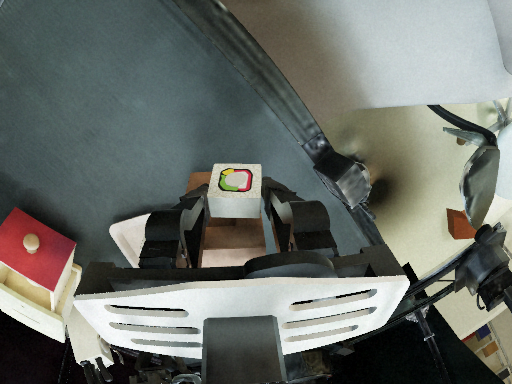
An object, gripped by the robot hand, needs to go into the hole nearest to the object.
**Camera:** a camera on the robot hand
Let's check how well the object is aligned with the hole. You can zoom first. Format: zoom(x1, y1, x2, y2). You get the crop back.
zoom(110, 120, 290, 300)
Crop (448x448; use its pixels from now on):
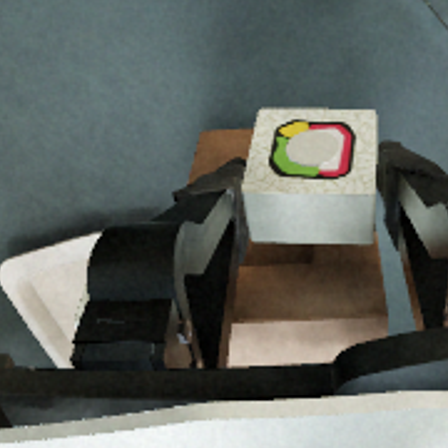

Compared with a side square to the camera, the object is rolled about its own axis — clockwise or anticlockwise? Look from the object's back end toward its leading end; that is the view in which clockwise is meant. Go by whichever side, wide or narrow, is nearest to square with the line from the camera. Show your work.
Across its leading end, its midline runs from [258, 198] to [374, 200]
Square to the camera, that would run from [257, 203] to [374, 195]
So it's rolled about 7° clockwise
So: clockwise

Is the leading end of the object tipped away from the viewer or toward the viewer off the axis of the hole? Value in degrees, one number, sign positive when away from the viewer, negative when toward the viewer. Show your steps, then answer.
If it were straight, the object would be seen about 52° from end-on
It's seen about 44° from end-on
Its back end leans 52 - 44 = 8° toward the viewer, so its leading end points away from the viewer
So: 8

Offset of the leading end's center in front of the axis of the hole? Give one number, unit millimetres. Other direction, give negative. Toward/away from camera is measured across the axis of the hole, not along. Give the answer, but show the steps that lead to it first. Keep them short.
Leading end at [315, 199], hole at [257, 226]
Gap along the axis ≈ 13.9 mm
Pushed straight in, it lands at [317, 232]
Its miss has a component of 12.5 px toward the viewer
Scale that way ≈ 1.95 px/mm
Offset = 12.5 / 1.95 = 6.4 mm
So: 6.4

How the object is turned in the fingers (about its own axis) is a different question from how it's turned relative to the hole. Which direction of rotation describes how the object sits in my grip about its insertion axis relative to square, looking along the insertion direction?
Clockwise
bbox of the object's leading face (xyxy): [249, 158, 374, 245]
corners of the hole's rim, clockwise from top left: [208, 193], [313, 188], [314, 263], [194, 268]
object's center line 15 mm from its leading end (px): [313, 164]
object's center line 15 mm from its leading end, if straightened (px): [313, 160]
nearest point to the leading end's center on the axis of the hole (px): [252, 193]
